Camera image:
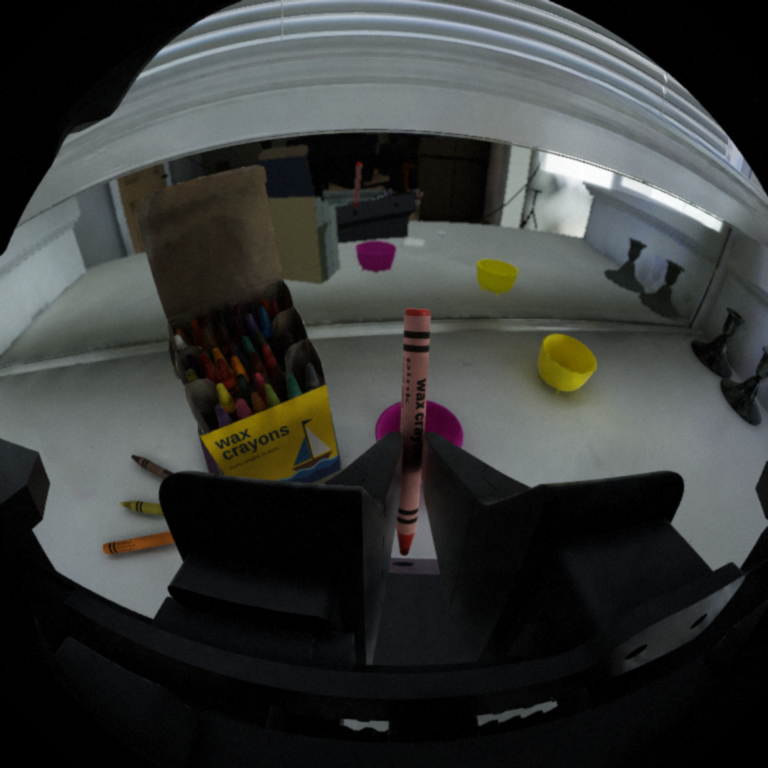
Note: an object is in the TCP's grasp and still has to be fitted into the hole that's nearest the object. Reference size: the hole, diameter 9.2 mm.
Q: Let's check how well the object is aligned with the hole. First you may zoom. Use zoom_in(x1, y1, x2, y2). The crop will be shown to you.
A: zoom_in(360, 480, 470, 590)
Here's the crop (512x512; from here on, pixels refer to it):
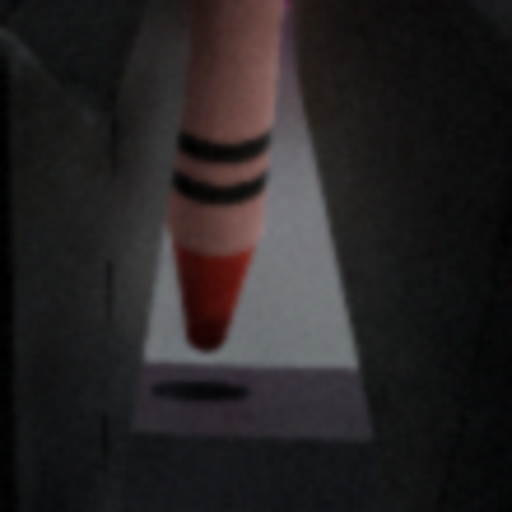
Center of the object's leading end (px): (205, 342)
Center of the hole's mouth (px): (200, 391)
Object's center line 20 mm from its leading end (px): (219, 160)
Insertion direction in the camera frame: [-0.04, 0.95, -0.32]
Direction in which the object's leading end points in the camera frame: [-0.02, 0.97, 0.24]
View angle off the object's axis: 47 deg
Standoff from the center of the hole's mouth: 6 mm
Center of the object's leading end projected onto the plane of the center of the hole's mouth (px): (202, 411)

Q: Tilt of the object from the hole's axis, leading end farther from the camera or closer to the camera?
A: Farther

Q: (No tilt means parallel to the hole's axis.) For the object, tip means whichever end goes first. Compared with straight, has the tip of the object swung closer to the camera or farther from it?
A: farther

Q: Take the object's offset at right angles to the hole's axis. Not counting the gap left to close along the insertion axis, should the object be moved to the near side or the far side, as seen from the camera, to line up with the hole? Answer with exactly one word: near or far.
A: far

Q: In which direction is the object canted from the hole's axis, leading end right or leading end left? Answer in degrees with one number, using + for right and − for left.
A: -1
